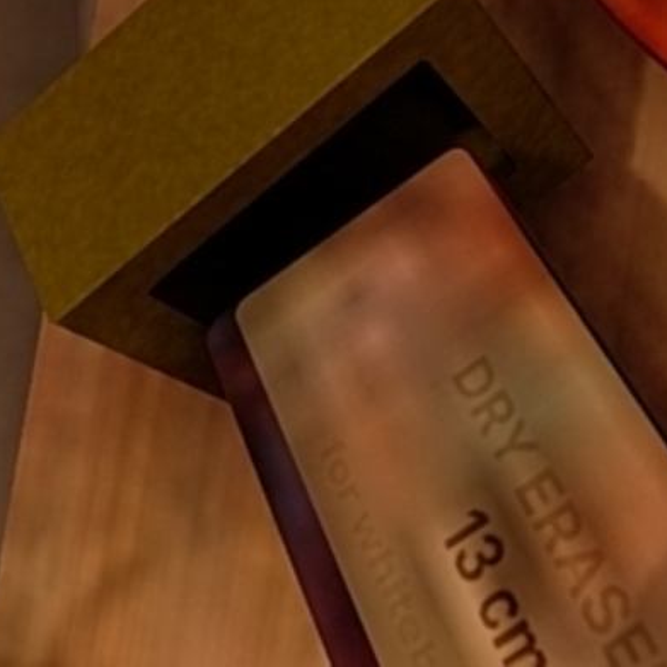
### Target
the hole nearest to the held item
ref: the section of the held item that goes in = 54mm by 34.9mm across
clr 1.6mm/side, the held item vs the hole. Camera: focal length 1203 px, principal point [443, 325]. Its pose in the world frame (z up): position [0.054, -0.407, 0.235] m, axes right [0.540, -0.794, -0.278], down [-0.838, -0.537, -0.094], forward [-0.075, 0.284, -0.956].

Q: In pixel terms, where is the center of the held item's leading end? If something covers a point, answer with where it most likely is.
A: [378, 284]
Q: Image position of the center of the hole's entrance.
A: [342, 226]
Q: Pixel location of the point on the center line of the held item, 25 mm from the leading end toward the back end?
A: [433, 386]
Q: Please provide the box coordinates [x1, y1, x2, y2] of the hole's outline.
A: [143, 57, 520, 364]
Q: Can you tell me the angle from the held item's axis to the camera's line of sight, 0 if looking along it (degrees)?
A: 49
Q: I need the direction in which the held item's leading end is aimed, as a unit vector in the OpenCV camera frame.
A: [-0.39, -0.68, 0.62]
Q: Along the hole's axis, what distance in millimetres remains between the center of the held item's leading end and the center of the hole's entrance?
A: 4.4 mm
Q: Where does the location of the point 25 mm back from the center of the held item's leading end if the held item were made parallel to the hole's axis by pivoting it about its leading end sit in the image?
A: [444, 392]
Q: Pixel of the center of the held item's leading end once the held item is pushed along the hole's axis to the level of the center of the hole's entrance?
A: [367, 266]
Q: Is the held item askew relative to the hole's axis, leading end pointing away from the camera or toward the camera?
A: Away
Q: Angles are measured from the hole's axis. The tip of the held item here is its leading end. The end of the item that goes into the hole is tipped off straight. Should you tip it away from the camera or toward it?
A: toward
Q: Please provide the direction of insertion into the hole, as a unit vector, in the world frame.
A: [0.32, 0.90, -0.29]
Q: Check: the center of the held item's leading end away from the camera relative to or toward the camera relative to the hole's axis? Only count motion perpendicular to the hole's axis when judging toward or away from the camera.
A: Away
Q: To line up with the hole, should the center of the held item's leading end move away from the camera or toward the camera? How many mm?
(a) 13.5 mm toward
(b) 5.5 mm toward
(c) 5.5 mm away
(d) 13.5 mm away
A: a
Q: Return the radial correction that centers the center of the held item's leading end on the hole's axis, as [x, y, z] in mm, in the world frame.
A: [4.1, 2.6, 12.6]
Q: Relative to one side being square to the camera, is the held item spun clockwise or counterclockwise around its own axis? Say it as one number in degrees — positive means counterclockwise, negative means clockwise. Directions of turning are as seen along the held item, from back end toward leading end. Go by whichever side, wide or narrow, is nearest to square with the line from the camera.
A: 11
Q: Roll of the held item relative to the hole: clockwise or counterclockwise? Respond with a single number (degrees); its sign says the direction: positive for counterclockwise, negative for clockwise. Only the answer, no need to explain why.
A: -4
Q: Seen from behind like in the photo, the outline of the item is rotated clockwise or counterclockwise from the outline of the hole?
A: clockwise
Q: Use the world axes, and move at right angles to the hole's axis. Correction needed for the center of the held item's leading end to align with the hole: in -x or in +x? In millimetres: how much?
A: 4.1 mm +x
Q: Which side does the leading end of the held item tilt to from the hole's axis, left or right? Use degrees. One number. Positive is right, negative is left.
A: 3
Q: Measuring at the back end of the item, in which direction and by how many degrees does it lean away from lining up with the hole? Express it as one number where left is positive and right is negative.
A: +3°
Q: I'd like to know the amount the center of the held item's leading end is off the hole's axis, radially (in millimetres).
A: 13.5
